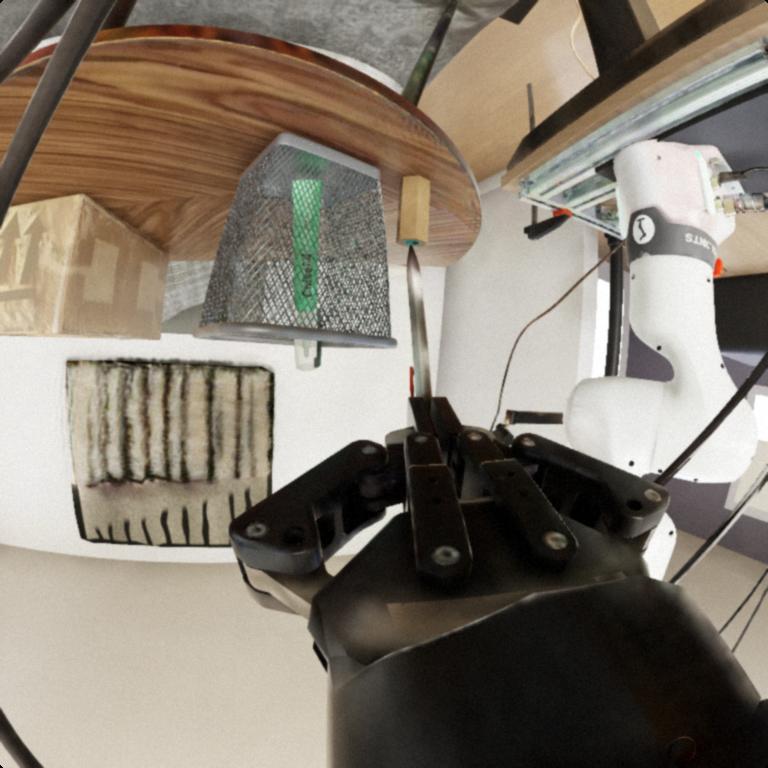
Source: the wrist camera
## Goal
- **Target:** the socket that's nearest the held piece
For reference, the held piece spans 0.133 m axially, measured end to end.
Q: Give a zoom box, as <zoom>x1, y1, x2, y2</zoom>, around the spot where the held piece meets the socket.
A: <zoom>370, 220, 470, 320</zoom>
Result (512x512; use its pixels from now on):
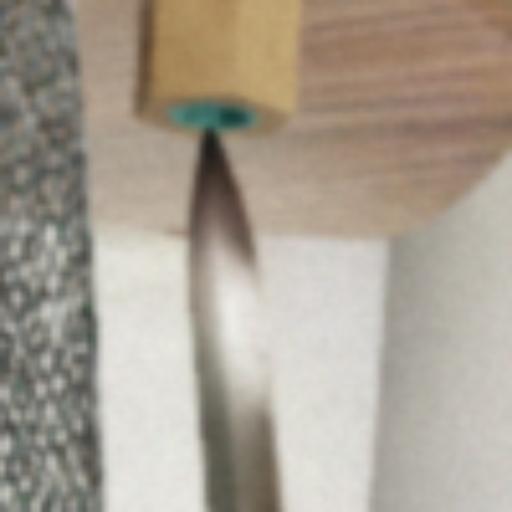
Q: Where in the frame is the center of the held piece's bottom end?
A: [209, 130]
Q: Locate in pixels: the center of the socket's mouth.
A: [213, 117]
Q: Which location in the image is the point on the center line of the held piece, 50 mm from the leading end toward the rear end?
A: [241, 462]
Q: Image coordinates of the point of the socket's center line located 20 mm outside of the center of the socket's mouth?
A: [204, 274]
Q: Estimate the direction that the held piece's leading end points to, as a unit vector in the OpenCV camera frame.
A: [-0.03, -0.91, 0.41]
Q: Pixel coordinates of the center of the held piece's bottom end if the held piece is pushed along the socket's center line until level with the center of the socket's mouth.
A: [210, 117]
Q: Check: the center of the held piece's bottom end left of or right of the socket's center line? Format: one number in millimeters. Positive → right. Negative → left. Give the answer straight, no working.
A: -0.4
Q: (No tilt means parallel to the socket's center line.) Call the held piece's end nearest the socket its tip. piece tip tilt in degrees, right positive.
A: -6
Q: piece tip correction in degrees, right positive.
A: 6
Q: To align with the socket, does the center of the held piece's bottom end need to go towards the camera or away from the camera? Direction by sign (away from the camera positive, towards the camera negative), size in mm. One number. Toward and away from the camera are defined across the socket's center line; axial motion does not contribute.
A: -0.2
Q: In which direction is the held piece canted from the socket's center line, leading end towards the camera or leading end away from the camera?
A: away
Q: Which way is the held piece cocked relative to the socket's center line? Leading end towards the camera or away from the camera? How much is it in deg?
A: away, 28°
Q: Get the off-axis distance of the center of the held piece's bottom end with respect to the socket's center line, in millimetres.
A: 0.4 mm
